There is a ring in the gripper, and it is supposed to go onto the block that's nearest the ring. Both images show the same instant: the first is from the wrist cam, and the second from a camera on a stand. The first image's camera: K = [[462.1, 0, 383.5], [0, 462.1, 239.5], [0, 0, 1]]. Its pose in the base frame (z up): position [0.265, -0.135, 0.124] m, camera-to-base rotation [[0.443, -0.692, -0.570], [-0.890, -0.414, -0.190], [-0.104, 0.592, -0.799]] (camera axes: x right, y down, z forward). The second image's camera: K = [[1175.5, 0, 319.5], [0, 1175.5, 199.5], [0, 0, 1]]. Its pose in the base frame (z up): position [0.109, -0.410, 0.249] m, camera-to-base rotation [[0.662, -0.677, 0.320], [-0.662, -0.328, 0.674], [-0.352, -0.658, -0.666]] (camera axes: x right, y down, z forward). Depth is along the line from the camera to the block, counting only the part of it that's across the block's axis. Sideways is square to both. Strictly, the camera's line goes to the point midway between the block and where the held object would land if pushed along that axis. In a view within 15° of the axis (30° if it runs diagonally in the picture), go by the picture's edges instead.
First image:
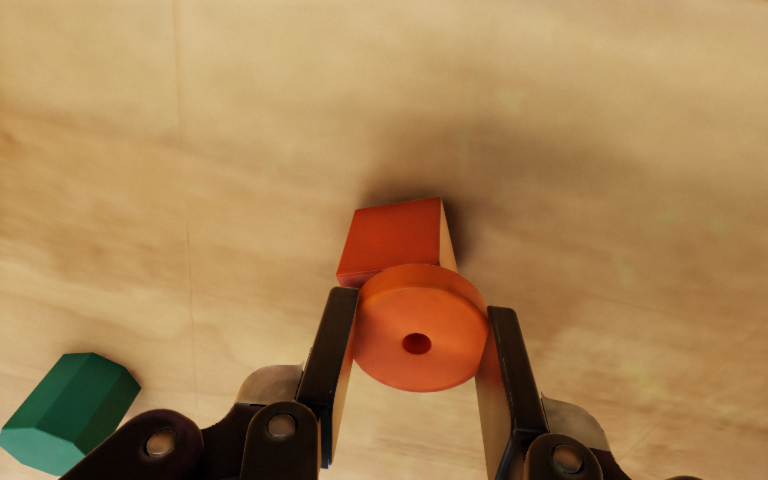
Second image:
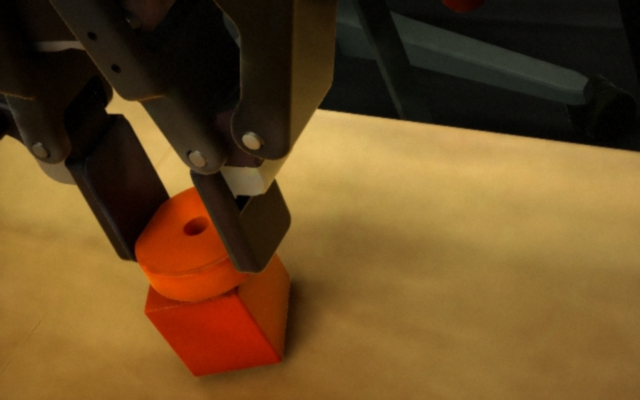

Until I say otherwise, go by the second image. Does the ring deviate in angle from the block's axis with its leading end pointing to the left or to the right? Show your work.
Leading end at [210, 252]
10 mm back along its center line: [197, 226]
If it were straight, that would be at [195, 228]
The difference has a component of 2.7 px to the right
At about 3.73 px/mm, that's 2.7 / 3.73 = 0.7 mm
Its back end leans asin(0.7 / 10) = 4° that way, so its leading end points to the left
=> Left
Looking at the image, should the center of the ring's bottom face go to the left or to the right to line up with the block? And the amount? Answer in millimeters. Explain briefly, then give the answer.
Leading end at [210, 252], block at [196, 257]
Gap along the axis ≈ 1.8 mm
Pushed straight on, it lands at [213, 256]
Its miss has a component of 15.0 px to the right
Scale that way ≈ 3.63 px/mm
Offset = 15.0 / 3.63 = 4.1 mm
=> Left, 4.1 mm
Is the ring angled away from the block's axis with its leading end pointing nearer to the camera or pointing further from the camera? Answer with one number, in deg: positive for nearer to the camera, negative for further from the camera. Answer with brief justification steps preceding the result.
Leading end at [210, 252]
10 mm back along its center line: [197, 226]
If it were straight, that would be at [195, 228]
The difference has a component of 1.1 px further from the camera
At about 2.38 px/mm, that's 1.1 / 2.38 = 0.5 mm
Its back end leans asin(0.5 / 10) = 3° that way, so its leading end points nearer to the camera
=> 3
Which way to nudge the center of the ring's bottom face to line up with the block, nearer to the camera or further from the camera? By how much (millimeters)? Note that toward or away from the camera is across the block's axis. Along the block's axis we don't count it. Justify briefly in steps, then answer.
The second image: leading end at [210, 252], block at [196, 257]
The first image: leading end at [419, 318], block at [400, 313]
Let g be the gap along the axis, d the offset away from the second image's camera, and s the offset to the right in the second image
s ≈ 4.1 mm
In the second image it looks -1.0 mm out along the axis: 0.75 g + 0.66 d - 0.01 s = -1.0
In the first image it looks 0.7 mm out along the axis: 0.71 g - 0.45 d - 0.53 s = 0.7
Solving: g = 1.8 mm, d = -3.5 mm
=> Further, 3.5 mm
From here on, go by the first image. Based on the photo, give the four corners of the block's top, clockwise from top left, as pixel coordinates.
[333, 275], [439, 260], [461, 348], [368, 356]
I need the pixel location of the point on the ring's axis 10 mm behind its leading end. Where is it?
[418, 344]
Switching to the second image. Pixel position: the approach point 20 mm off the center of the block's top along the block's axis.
[164, 210]
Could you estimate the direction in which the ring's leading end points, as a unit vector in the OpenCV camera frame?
[0.31, 0.72, 0.62]
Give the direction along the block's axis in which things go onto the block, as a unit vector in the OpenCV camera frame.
[0.35, 0.66, 0.67]
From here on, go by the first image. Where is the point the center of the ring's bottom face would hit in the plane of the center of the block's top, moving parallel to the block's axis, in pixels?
[419, 313]
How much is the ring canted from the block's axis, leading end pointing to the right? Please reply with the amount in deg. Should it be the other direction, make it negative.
-1
